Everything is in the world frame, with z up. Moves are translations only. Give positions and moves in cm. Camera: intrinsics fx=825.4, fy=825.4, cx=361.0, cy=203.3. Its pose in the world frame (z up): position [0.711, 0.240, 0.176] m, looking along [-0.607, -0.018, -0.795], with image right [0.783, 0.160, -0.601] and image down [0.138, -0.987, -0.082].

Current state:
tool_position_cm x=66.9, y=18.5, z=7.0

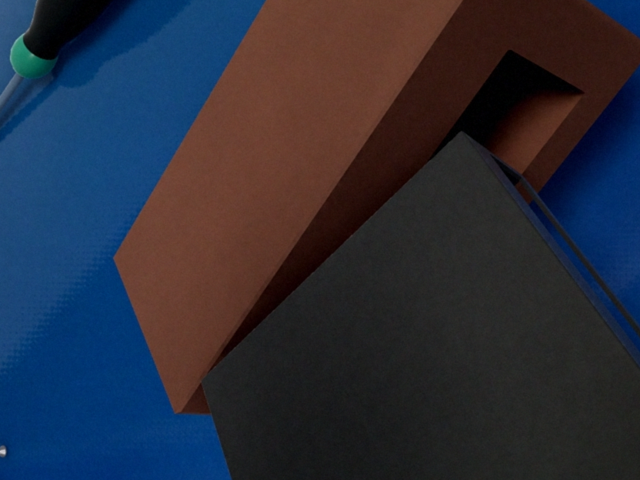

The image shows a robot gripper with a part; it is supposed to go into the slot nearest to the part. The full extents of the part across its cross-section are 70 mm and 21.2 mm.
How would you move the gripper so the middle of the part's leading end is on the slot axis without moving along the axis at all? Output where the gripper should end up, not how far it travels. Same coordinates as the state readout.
x=67.9, y=19.3, z=4.9
